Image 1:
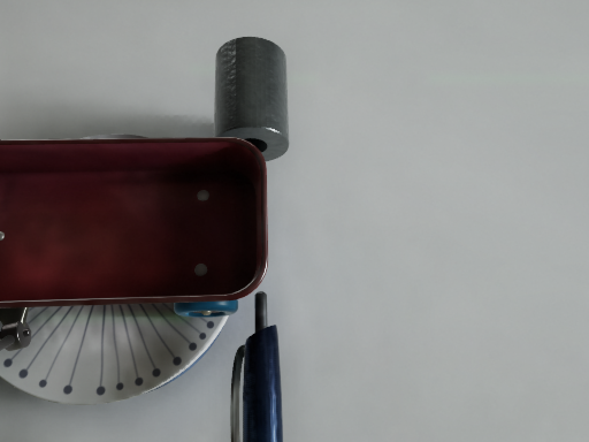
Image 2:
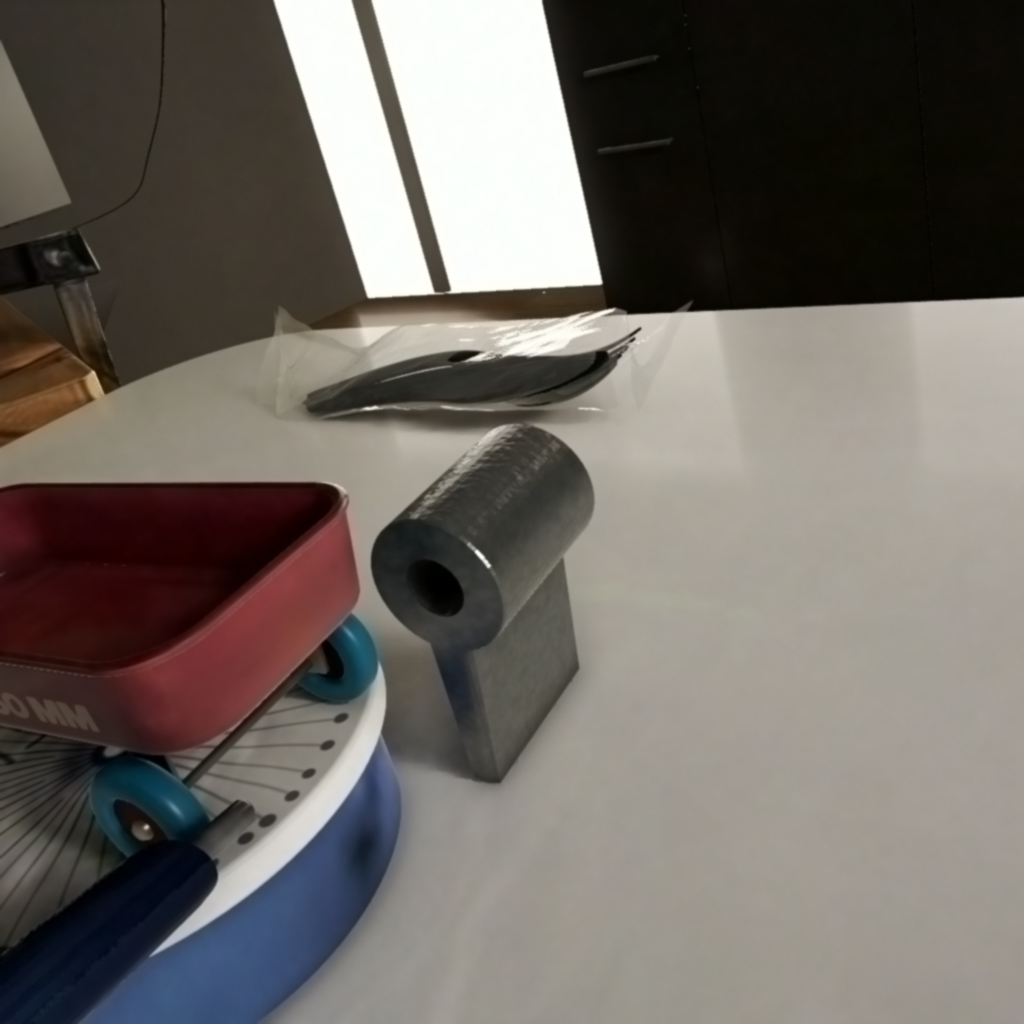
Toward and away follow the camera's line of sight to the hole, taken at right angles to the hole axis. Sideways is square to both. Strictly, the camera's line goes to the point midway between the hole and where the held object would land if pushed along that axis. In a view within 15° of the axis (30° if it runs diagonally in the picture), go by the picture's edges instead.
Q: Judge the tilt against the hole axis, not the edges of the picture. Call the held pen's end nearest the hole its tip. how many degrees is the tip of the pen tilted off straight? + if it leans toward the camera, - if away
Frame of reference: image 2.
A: -5°
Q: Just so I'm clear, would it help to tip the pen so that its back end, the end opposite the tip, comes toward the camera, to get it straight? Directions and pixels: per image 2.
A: No
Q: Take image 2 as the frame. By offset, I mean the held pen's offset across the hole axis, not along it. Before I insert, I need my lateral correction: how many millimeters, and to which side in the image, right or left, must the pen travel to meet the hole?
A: 2.1 mm, left
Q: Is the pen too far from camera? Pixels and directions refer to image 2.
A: No
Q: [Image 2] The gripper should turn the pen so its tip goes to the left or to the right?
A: So the tip goes to the left.
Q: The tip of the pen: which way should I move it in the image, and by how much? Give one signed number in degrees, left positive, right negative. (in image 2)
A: 6°
